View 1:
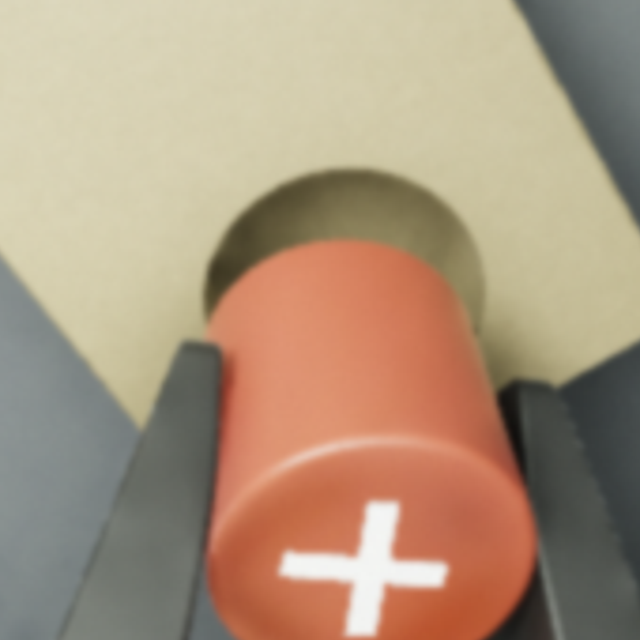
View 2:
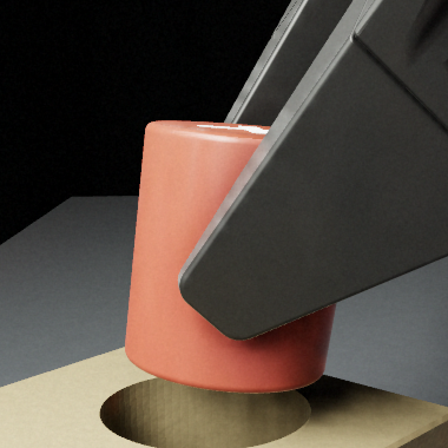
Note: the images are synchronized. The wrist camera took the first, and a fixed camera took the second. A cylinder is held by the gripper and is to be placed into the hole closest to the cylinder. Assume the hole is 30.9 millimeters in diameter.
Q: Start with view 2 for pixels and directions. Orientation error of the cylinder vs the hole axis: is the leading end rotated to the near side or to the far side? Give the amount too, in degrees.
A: 2° to the near side
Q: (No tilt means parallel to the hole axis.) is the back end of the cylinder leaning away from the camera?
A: yes
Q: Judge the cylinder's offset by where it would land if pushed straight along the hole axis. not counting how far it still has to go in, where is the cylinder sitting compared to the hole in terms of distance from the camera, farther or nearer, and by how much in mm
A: nearer, 0.9 mm
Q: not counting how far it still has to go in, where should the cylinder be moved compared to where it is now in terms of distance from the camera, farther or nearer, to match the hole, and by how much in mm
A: farther, 0.9 mm
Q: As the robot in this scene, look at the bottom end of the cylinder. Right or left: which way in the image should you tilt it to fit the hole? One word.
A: right
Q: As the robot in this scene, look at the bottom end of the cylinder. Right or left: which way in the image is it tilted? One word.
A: left
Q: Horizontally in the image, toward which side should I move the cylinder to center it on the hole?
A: The left.
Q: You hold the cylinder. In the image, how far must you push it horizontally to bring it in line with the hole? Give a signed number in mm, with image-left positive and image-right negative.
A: +2.9 mm
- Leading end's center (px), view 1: (337, 353)
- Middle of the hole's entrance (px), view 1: (345, 301)
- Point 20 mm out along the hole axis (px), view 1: (370, 391)
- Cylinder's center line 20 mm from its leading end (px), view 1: (363, 475)
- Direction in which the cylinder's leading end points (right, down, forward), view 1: [-0.10, -0.54, 0.84]
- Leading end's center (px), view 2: (223, 362)
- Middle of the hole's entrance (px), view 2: (204, 408)
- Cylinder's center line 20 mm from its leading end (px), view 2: (239, 222)
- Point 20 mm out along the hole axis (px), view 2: (202, 274)
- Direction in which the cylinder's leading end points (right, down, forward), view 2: [-0.07, 0.94, 0.32]
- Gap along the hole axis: 7.3 mm
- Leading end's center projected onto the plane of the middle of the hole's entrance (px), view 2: (224, 410)
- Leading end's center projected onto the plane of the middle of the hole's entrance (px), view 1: (330, 322)
